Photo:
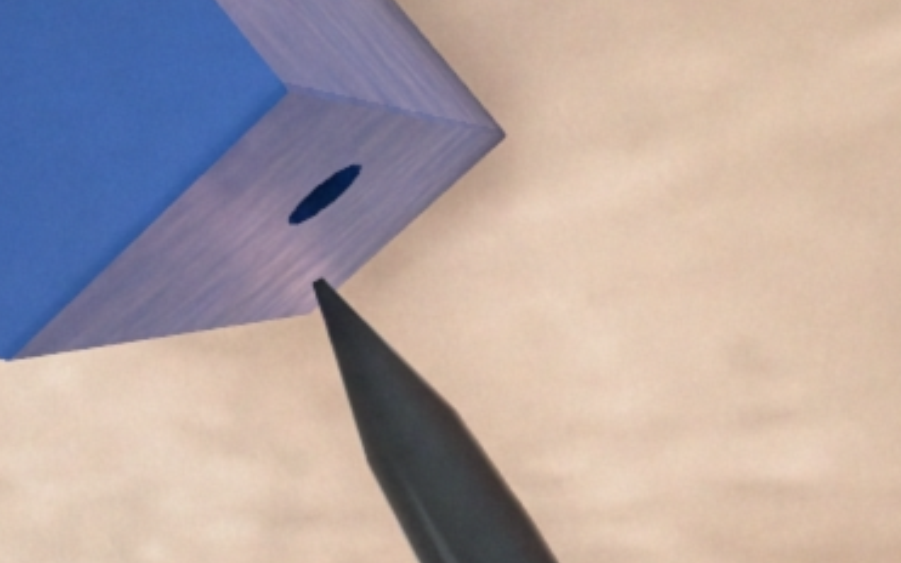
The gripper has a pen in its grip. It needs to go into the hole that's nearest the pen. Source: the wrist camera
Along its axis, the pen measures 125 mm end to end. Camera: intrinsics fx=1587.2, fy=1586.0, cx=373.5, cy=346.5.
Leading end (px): (317, 281)
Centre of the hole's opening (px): (324, 194)
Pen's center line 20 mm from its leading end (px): (452, 505)
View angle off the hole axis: 76.2 degrees
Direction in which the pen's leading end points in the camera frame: [-0.51, -0.85, 0.16]
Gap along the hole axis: 6 mm
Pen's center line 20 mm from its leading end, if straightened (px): (481, 485)
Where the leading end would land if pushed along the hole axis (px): (271, 222)

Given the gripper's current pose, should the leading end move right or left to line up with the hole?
Right

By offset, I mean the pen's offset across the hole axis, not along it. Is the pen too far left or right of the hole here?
left

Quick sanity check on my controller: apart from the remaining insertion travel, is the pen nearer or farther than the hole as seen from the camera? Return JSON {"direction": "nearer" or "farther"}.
{"direction": "nearer"}

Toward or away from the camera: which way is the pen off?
Toward the camera

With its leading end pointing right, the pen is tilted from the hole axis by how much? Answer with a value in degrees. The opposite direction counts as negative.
7.5

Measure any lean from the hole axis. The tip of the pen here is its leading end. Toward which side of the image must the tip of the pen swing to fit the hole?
Left
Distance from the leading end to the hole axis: 6 mm
